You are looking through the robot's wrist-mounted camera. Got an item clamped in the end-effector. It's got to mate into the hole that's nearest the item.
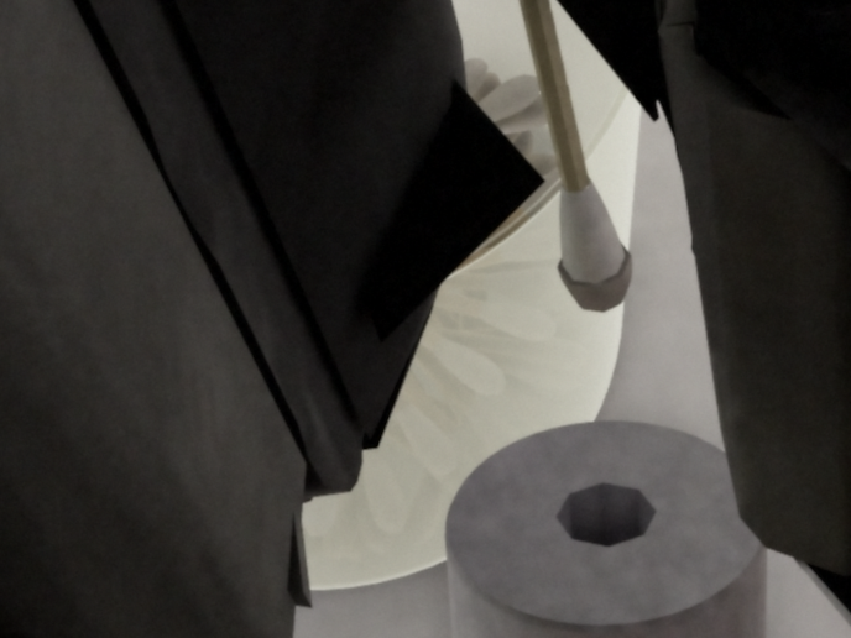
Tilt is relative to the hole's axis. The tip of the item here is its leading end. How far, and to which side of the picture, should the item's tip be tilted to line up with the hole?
8° to the left
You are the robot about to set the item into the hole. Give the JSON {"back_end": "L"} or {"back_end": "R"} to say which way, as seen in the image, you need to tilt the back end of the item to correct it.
{"back_end": "R"}
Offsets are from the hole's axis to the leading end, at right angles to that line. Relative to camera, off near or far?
Near
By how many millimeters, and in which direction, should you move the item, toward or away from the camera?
4.2 mm away from the camera
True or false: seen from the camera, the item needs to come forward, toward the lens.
False
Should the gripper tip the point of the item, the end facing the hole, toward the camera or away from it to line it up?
Toward the camera
